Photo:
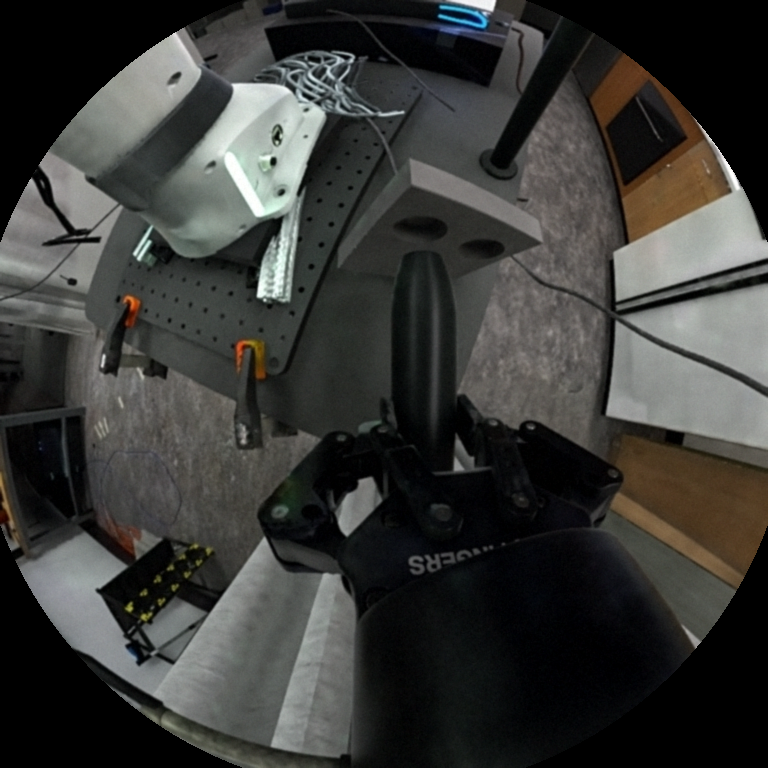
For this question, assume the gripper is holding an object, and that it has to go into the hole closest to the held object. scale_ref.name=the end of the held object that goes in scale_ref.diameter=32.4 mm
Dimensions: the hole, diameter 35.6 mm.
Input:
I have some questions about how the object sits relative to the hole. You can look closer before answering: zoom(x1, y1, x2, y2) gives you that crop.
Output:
zoom(210, 210, 570, 570)
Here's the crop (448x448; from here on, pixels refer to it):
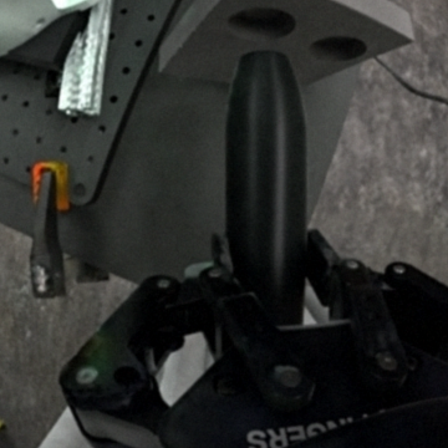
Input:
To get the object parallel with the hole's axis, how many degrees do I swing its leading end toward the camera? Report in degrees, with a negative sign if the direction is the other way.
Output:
-4
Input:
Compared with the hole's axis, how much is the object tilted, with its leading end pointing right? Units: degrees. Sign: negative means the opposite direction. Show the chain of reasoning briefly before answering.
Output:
Leading end at (264, 57)
50 mm back along its center line: (266, 158)
If it were straight, that would be at (267, 157)
The difference has a component of 1.2 px left
At about 2.15 px/mm, that's 1.2 / 2.15 = 0.6 mm
Its tail end leans asin(0.6 / 50) = 1° that way, so its leading end points right
So: +1
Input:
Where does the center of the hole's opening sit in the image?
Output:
(261, 25)
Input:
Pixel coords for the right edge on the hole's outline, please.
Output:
(296, 24)
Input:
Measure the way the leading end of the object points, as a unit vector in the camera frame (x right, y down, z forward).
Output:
[-0.01, -1.00, -0.09]
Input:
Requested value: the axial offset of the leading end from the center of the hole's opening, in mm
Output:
19.9 mm
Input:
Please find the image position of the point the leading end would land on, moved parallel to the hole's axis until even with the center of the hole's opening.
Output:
(262, 23)
